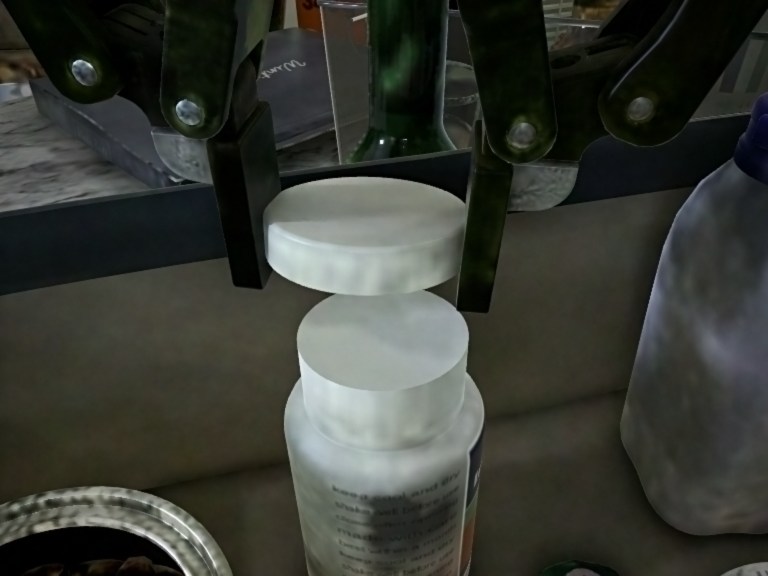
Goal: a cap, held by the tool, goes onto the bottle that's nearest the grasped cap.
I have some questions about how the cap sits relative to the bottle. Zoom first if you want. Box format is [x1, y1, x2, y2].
[200, 130, 550, 480]
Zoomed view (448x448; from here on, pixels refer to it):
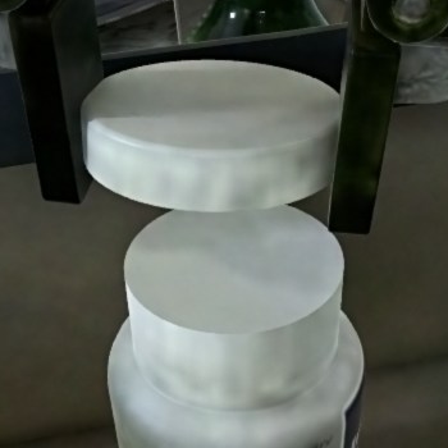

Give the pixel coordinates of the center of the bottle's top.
(233, 257)

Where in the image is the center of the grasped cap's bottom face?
(213, 152)

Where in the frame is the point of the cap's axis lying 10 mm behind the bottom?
(214, 101)

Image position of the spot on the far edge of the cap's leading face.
(213, 107)

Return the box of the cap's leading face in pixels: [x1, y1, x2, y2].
[84, 107, 341, 213]

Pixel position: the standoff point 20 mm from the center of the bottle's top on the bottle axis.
(232, 166)

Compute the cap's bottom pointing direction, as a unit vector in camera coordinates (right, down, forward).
[-0.03, 0.89, 0.46]

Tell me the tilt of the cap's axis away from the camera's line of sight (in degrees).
66°

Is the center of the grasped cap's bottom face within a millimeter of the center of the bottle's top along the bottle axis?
No

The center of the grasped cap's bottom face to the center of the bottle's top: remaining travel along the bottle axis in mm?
17.6 mm

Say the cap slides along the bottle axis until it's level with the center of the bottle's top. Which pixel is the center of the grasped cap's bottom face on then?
(216, 230)

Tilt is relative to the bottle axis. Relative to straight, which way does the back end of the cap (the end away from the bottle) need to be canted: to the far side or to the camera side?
Camera side

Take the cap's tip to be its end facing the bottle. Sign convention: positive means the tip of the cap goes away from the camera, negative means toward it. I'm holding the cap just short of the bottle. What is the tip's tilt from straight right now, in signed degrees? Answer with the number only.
-7

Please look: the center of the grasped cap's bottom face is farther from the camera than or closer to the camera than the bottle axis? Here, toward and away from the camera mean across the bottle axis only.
Farther

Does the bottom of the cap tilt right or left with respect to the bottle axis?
Left

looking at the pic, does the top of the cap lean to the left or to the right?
right
